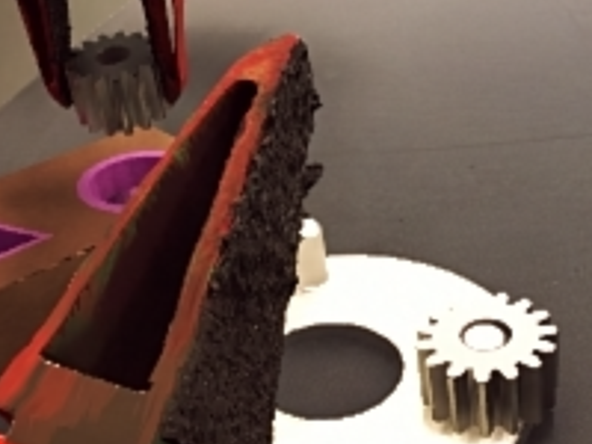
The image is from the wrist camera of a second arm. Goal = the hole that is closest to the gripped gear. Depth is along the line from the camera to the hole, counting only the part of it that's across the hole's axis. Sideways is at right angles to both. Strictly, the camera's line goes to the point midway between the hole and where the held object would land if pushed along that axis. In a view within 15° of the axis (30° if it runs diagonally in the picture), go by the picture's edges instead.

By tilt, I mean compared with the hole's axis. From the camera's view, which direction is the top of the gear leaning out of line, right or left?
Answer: Left
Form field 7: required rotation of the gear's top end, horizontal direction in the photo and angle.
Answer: Right, 4°
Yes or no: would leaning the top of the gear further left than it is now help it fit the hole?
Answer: no
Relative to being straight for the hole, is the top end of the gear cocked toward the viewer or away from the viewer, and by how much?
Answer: Toward the viewer, 10°
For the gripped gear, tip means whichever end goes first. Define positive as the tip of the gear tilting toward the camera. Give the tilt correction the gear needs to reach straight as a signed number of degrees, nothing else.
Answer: 10
